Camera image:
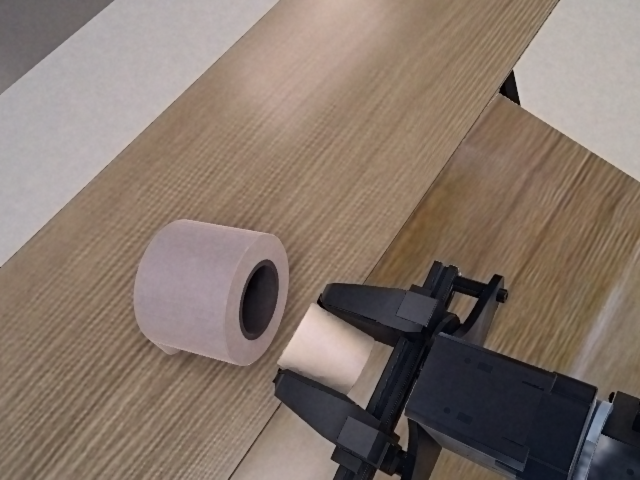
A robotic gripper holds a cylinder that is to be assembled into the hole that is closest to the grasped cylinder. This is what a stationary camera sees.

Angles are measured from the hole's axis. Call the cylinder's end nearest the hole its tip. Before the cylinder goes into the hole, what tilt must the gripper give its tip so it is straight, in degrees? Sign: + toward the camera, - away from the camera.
-22°
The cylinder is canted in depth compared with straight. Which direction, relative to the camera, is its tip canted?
Toward the camera
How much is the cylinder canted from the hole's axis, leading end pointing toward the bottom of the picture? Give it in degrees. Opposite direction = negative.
-17
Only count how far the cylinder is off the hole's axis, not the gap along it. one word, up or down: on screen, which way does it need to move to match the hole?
up
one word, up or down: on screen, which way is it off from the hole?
down
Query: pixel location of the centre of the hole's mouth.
(260, 299)
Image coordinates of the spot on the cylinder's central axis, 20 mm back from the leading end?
(335, 356)
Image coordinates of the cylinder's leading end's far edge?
(296, 328)
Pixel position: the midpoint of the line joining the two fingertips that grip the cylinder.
(308, 342)
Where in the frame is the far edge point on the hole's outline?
(274, 303)
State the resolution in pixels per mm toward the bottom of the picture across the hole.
2.4
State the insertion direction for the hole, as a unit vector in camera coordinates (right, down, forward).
[-0.92, -0.16, 0.36]
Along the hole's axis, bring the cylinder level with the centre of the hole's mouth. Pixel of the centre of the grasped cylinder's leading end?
(256, 323)
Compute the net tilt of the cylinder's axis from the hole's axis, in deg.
28
